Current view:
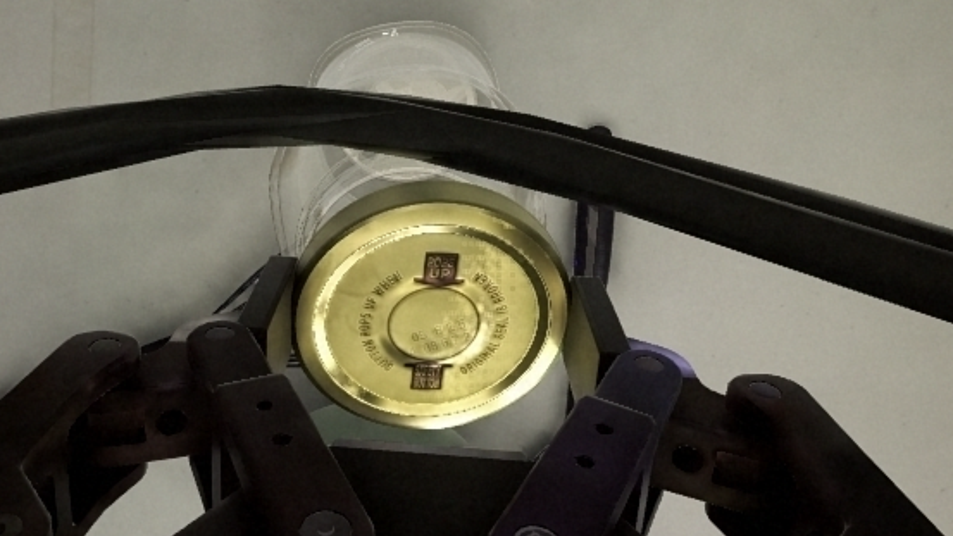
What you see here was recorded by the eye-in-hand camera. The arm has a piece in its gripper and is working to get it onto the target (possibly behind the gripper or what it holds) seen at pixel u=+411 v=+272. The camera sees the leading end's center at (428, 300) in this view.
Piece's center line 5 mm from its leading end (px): (430, 313)
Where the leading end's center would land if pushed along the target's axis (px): (427, 281)
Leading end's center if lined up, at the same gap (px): (412, 290)

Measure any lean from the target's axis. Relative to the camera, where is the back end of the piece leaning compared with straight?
Away from the camera

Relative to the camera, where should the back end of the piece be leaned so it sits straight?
Toward the camera

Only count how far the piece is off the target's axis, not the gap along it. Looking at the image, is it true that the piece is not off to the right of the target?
No

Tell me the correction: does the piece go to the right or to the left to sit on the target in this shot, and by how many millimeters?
To the left, 4 millimeters

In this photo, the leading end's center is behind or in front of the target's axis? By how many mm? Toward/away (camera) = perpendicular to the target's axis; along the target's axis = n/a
Behind, 3 mm

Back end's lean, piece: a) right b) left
a

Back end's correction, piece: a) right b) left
b
